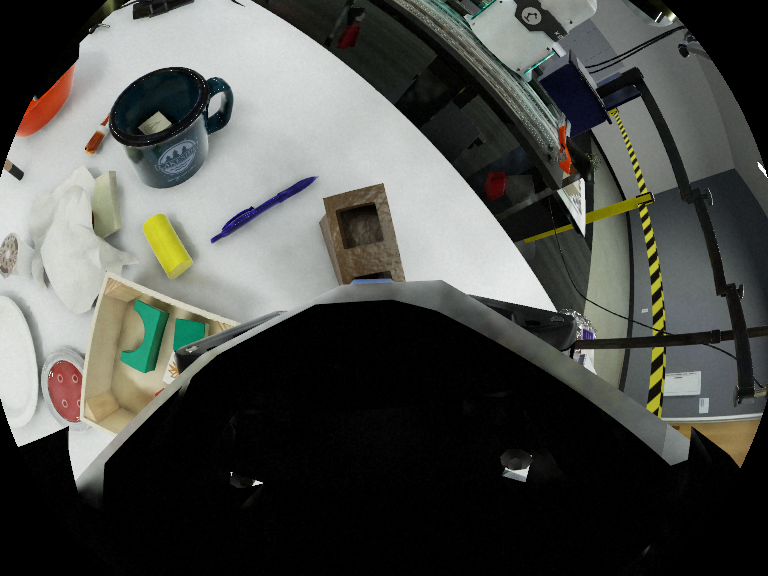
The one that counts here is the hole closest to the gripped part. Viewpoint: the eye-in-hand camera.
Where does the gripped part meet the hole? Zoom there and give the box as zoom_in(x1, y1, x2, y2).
zoom_in(320, 230, 420, 330)
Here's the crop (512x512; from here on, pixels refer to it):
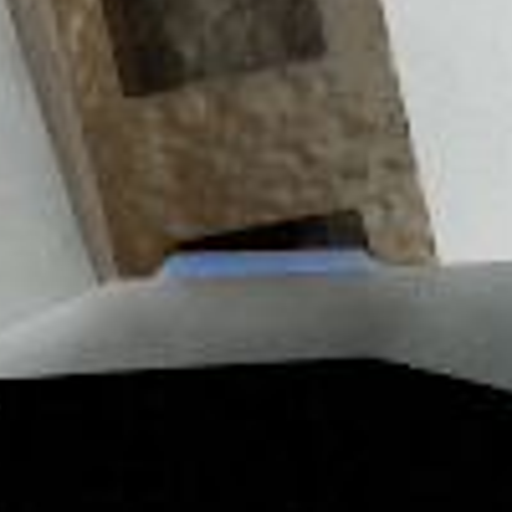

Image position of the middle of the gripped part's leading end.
[273, 352]

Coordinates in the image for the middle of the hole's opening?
[283, 325]

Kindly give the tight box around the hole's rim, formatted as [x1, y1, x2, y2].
[159, 201, 405, 442]

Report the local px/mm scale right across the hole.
6.0

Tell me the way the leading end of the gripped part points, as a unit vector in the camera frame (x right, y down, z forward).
[-0.03, -0.10, 0.99]

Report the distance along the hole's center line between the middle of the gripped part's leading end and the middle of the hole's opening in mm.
Unclear from nearly end-on: about 5 to 29 mm. A side view would help.

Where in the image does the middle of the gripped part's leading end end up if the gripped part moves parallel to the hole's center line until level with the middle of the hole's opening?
[286, 315]

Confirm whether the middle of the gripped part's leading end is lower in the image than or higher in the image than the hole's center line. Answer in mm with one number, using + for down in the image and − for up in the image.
-2

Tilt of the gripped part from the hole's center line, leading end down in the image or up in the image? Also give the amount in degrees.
Hard to tell from this view: somewhere between 13° up and 16° down. I'd look again from closer, or from another side.

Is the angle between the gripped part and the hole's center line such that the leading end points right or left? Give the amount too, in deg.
Hard to tell from this view: somewhere between 12° left and 17° right. A closer look or another angle would help.

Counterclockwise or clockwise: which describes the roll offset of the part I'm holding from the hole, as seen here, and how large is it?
Clockwise, 10°.

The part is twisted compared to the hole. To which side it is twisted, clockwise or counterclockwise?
Clockwise
